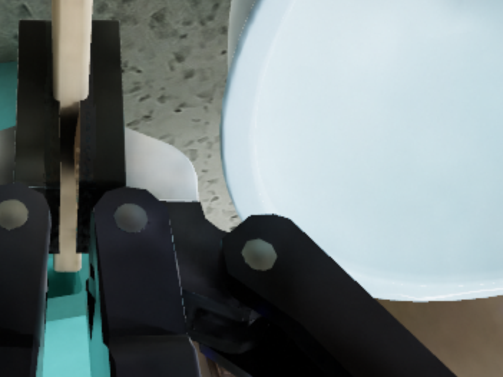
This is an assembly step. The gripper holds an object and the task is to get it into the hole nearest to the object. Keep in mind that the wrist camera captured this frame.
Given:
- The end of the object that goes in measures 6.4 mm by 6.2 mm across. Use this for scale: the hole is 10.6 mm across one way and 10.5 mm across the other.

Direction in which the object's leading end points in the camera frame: [-0.02, 0.63, 0.78]
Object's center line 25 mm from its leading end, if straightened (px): (68, 189)
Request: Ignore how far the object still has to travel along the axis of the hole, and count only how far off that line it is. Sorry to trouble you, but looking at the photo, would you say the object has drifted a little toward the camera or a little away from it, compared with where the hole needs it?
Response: toward
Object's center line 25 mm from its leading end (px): (68, 202)
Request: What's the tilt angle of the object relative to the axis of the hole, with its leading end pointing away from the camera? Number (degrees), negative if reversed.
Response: 7.1
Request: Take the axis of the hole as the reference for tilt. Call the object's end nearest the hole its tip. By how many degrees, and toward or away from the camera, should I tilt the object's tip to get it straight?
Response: 7.1 degrees, toward the camera.
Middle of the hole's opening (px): (57, 276)
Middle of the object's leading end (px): (67, 259)
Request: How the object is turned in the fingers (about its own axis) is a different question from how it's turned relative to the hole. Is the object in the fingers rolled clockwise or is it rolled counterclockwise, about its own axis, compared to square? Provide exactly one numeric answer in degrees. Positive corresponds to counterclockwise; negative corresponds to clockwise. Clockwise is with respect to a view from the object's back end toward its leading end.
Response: 1.1
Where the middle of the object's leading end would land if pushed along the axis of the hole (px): (66, 282)
